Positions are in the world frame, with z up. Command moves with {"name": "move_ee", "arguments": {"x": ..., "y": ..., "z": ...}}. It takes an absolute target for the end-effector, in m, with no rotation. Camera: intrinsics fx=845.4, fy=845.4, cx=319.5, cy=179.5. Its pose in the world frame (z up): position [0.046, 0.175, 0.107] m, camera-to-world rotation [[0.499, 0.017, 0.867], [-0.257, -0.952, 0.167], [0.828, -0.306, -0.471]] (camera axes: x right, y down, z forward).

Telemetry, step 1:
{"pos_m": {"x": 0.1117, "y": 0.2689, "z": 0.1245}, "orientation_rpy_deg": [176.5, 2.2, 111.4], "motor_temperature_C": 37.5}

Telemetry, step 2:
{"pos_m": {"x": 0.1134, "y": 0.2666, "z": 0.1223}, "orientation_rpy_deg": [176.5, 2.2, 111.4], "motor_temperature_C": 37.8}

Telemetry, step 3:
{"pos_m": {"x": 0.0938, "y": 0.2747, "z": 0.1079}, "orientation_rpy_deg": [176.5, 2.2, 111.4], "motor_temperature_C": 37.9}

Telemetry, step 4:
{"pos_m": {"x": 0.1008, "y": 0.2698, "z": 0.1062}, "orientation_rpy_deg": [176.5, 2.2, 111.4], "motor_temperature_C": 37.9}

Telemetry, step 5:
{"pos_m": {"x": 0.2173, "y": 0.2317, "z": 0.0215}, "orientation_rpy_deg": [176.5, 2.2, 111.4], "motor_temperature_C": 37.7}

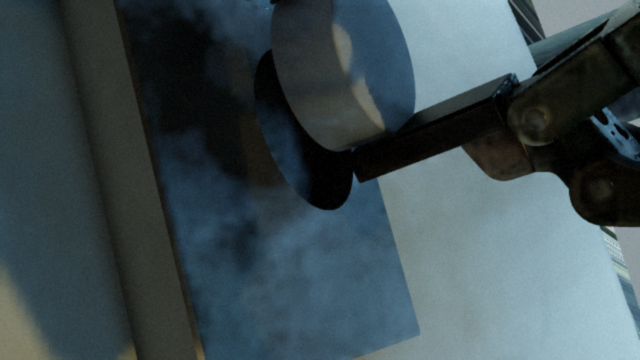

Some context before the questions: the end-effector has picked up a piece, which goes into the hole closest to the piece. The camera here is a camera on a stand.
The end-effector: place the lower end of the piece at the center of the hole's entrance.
{"name": "move_ee", "arguments": {"x": 0.2167, "y": 0.2197, "z": 0.0147}}

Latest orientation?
[176.5, 2.2, 111.4]
